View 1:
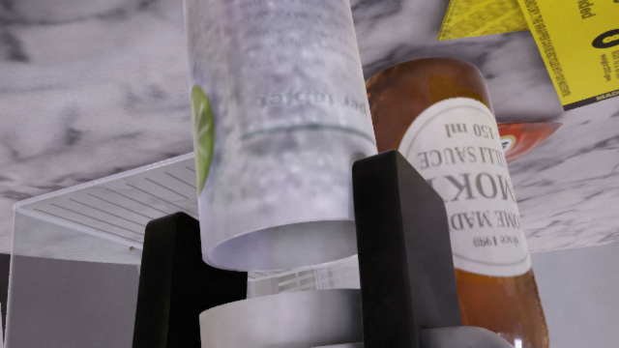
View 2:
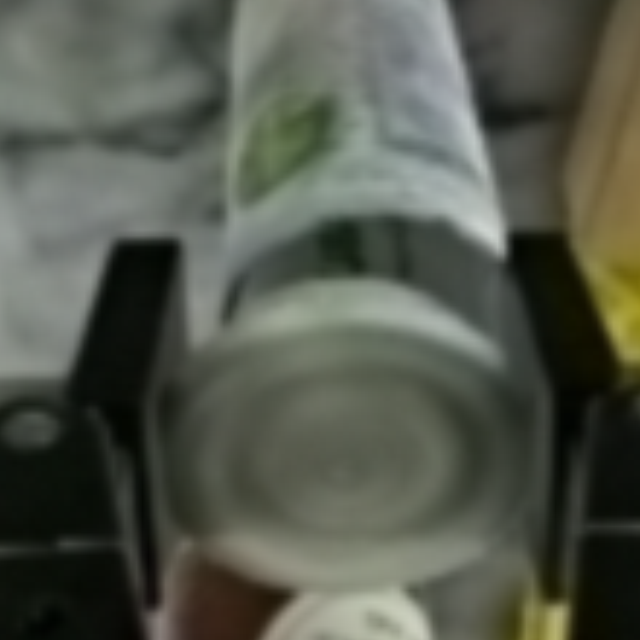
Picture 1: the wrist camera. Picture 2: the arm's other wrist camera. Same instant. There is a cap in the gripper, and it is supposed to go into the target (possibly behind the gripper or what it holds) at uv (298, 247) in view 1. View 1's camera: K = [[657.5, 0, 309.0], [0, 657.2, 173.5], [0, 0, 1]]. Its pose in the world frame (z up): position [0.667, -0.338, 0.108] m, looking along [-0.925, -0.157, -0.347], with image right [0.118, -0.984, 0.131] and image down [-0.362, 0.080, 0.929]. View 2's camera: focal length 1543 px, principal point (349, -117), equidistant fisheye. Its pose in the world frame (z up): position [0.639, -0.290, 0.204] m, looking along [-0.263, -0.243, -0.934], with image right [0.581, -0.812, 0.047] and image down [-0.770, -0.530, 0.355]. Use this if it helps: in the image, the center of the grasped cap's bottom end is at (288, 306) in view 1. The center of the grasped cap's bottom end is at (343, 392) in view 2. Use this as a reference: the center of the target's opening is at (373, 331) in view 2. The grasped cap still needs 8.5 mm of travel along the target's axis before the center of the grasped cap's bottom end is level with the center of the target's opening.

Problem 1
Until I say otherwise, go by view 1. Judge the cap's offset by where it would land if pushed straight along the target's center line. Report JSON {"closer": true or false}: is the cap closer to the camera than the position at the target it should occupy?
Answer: {"closer": false}
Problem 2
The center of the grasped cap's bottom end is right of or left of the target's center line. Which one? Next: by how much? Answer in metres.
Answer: Left, 0.003 m
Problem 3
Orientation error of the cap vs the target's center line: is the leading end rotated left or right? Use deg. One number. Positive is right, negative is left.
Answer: 0
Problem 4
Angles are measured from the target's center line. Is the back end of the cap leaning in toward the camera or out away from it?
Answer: away
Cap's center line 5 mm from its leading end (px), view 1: (292, 339)
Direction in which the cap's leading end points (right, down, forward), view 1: [-0.13, -0.94, 0.32]
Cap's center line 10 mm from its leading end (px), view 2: (346, 464)
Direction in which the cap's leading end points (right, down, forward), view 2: [-0.03, -0.38, 0.93]
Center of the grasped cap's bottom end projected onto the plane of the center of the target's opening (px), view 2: (339, 338)
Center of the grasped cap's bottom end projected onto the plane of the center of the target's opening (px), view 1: (282, 253)
